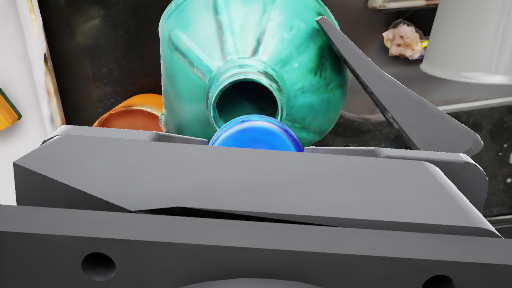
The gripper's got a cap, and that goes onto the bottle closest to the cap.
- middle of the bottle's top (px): [246, 112]
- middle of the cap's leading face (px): [254, 163]
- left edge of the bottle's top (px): [210, 112]
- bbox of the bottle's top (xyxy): [210, 76, 283, 146]
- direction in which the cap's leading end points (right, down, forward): [-0.03, -0.05, 1.00]
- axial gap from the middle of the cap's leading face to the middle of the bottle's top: 16 mm
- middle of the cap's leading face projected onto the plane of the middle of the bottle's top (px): [254, 148]
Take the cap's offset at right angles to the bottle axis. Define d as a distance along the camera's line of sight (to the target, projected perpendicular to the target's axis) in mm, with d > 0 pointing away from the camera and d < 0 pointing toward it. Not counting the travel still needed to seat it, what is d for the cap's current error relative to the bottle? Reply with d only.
14
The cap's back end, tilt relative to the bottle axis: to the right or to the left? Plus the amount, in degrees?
1° right
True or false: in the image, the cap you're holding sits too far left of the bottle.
False
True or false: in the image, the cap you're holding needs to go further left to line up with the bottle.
True
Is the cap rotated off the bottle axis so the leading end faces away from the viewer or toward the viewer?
away
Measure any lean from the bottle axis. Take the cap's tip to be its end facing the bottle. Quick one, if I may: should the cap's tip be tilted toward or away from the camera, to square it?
Toward
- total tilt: 17°
